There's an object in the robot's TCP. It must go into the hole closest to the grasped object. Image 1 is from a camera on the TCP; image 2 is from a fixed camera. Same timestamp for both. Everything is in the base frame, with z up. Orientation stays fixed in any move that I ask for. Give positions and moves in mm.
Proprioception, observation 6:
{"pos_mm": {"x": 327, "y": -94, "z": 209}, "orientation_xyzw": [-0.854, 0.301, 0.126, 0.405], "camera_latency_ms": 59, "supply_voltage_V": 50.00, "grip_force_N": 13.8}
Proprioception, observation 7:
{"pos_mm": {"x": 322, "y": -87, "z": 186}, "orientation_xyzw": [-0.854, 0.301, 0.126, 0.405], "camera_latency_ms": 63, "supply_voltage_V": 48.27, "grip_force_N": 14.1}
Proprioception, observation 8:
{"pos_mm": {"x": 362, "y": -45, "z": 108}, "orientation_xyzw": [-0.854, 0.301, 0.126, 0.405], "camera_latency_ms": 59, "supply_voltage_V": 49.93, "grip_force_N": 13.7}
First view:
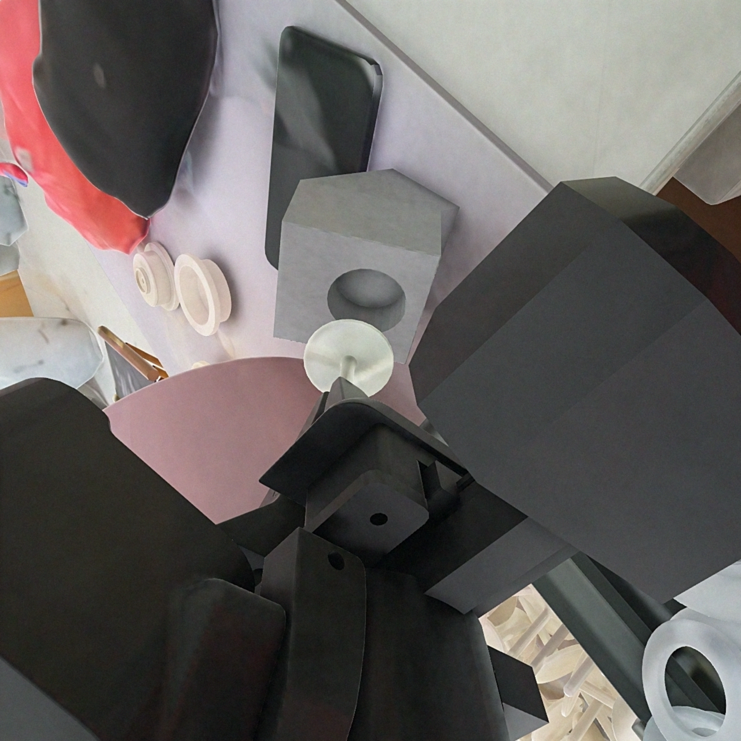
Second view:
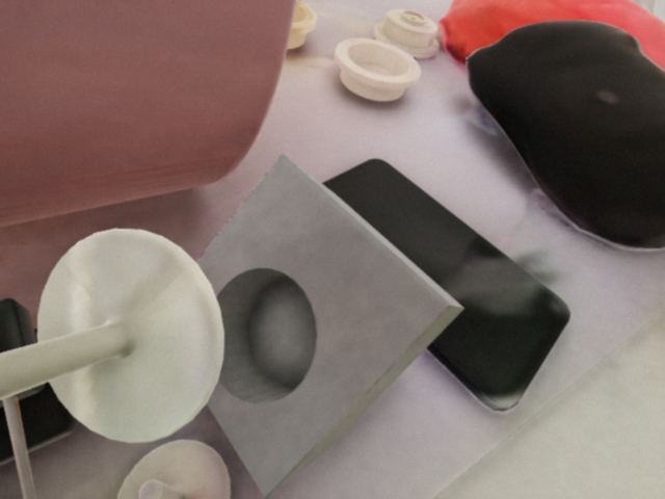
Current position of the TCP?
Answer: {"x": 362, "y": -45, "z": 108}
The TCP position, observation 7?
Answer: {"x": 322, "y": -87, "z": 186}
